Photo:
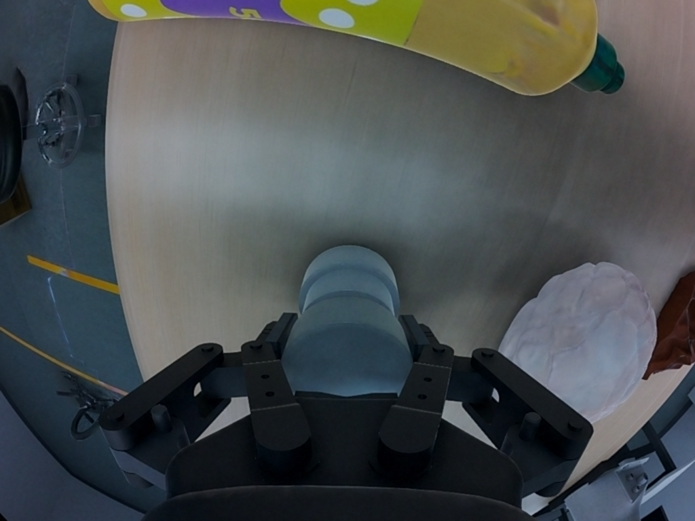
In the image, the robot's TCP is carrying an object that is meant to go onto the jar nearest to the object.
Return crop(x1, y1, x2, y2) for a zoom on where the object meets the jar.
crop(270, 250, 470, 450)
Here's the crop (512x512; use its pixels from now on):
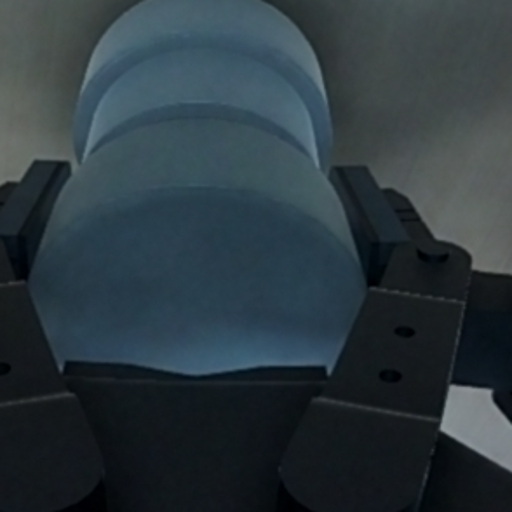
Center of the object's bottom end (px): [198, 256]
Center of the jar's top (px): [199, 206]
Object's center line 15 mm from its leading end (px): [197, 307]
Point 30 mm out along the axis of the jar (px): [194, 332]
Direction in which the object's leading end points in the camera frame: [0.01, -0.29, 0.96]
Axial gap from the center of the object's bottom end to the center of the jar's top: 6.8 mm
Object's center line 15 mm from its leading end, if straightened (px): [195, 319]
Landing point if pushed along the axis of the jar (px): [199, 231]
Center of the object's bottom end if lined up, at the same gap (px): [198, 231]
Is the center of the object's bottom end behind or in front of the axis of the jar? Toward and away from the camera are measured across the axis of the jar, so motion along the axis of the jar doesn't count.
Behind
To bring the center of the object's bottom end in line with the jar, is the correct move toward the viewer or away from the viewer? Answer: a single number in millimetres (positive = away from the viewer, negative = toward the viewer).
-6.0
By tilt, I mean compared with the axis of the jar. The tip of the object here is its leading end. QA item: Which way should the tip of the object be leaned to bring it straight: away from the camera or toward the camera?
The tip should be leaned 10° toward the camera.
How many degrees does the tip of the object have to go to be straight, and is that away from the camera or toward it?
10°, toward the camera
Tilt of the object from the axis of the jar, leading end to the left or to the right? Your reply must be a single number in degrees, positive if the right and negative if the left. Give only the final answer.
-1
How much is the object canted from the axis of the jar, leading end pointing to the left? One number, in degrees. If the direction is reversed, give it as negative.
1
